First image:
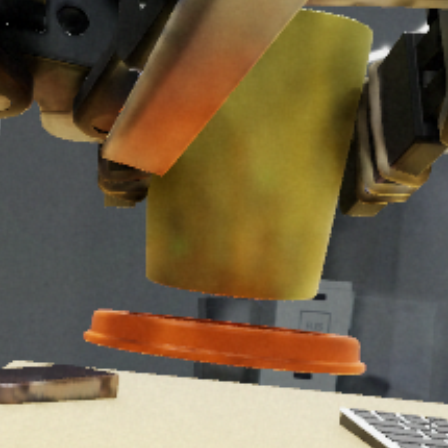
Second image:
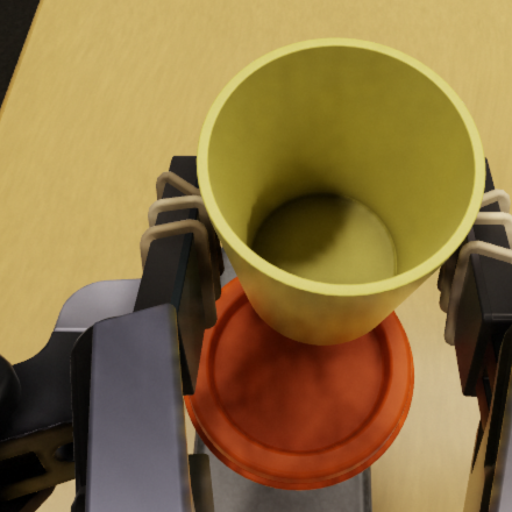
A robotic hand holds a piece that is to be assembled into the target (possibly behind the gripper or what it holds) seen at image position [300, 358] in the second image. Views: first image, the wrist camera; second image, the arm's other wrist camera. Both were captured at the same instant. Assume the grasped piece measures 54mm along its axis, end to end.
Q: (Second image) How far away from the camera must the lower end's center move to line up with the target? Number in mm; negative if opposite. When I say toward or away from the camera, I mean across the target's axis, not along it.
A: -19.2
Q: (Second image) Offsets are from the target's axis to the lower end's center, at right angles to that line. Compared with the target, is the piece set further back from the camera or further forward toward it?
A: Further back
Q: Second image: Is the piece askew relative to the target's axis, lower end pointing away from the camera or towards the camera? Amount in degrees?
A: away, 7.8 deg
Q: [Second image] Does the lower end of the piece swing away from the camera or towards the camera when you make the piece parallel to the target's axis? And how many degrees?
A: towards, 7.8 deg
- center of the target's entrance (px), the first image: (222, 323)
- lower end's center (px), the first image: (228, 287)
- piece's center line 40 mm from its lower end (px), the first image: (250, 99)
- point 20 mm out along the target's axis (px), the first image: (232, 220)
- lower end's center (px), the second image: (322, 265)
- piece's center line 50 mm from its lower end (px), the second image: (340, 165)
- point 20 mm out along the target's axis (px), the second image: (304, 323)
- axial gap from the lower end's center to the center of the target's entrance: 7.7 mm
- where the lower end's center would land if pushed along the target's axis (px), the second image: (320, 280)
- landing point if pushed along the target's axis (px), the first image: (225, 322)
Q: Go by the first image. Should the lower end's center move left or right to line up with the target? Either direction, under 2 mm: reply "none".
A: none
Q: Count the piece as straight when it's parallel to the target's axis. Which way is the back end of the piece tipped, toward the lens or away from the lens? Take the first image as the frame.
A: Toward the lens
